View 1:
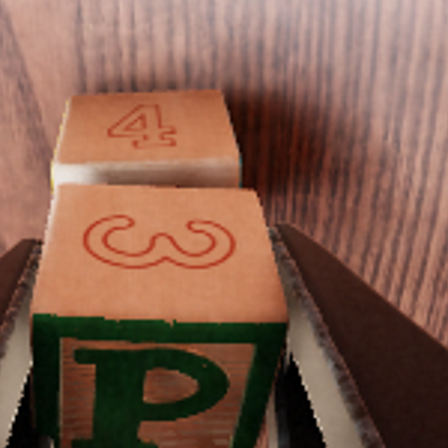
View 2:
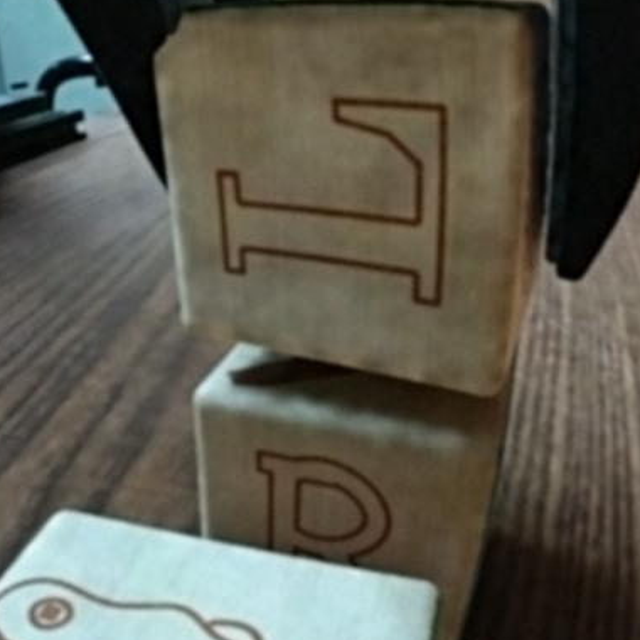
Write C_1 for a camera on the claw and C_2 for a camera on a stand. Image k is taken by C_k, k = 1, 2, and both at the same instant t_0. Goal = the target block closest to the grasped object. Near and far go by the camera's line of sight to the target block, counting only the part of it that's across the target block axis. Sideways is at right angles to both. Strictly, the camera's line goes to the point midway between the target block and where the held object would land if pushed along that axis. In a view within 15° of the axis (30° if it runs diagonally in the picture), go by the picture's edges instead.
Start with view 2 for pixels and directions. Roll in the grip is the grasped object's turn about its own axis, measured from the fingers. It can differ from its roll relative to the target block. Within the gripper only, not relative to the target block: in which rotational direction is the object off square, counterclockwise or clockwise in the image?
Clockwise
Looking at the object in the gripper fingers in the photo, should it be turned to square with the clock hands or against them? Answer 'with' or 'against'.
against
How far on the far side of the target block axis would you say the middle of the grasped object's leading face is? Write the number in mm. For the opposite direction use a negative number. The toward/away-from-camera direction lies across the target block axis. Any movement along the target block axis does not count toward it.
0
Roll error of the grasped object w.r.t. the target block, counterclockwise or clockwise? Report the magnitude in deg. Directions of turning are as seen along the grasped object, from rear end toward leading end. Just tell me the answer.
clockwise, 5.3°
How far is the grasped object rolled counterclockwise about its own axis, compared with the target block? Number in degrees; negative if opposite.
-5.3
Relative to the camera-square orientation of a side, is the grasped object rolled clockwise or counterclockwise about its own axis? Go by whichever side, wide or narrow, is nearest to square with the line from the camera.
clockwise
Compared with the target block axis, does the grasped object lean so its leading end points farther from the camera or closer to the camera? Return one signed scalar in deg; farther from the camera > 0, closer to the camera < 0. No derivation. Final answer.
1.4
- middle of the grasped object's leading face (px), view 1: [150, 264]
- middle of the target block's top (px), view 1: [148, 244]
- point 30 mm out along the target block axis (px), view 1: [149, 373]
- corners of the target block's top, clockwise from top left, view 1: [49, 166], [243, 158], [236, 310], [64, 315]
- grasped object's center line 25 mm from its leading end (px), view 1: [151, 380]
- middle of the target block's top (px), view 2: [377, 346]
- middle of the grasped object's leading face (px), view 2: [379, 302]
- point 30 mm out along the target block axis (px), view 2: [377, 49]
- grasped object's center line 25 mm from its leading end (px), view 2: [376, 49]
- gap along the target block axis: 5 mm
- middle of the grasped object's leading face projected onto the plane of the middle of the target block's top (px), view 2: [377, 348]
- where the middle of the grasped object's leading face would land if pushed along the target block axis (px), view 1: [149, 246]
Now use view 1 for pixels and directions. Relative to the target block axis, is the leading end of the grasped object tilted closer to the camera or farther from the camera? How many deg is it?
closer, 1.4°
